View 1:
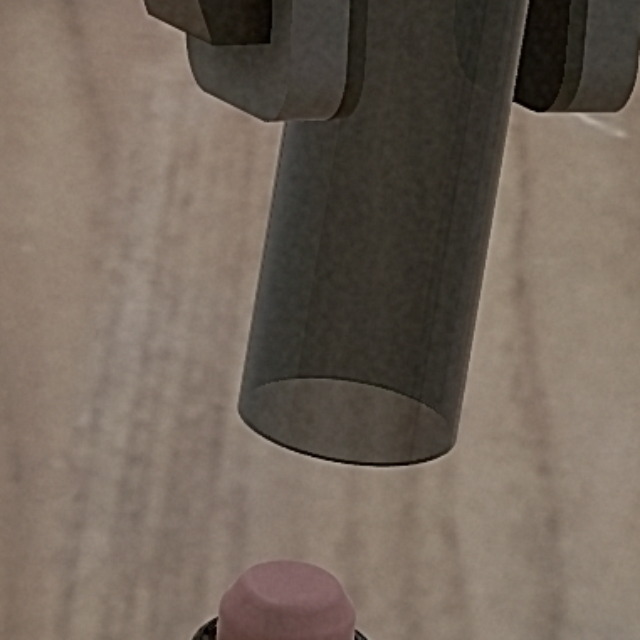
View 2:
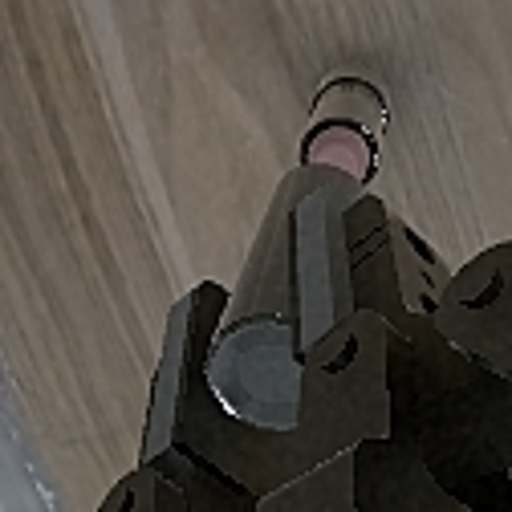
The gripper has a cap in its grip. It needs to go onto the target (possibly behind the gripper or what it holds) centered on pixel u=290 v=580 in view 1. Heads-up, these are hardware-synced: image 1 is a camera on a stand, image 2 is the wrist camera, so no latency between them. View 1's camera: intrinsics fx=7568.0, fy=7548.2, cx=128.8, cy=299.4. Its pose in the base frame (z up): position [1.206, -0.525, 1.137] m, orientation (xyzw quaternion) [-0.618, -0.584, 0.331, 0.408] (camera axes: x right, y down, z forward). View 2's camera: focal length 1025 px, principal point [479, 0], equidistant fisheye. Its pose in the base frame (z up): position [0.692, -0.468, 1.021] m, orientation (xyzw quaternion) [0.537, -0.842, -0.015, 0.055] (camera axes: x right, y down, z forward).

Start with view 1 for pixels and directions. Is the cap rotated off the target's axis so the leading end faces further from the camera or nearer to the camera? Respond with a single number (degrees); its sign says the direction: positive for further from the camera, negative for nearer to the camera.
-5.1
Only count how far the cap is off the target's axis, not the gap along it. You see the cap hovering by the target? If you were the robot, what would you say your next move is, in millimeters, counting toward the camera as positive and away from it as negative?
+4.5 mm
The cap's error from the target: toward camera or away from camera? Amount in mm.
Away from camera, 4.5 mm.
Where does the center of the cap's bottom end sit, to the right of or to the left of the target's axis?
right
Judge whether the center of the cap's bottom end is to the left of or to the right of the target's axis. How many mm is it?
3.5 mm right
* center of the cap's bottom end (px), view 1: [346, 422]
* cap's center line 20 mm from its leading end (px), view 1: [382, 201]
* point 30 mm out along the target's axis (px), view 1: [318, 261]
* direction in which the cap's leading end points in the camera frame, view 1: [-0.14, 0.92, 0.37]
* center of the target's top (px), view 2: [336, 165]
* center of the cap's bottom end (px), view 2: [321, 211]
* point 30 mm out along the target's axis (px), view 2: [325, 210]
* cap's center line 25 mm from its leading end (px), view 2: [303, 272]
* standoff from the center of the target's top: 13.1 mm
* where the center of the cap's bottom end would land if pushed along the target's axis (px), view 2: [326, 192]
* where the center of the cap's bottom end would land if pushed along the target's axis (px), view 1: [334, 558]
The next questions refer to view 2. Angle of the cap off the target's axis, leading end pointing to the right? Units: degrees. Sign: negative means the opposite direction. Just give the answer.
+0.6
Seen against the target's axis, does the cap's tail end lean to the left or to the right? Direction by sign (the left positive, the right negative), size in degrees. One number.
+0.6
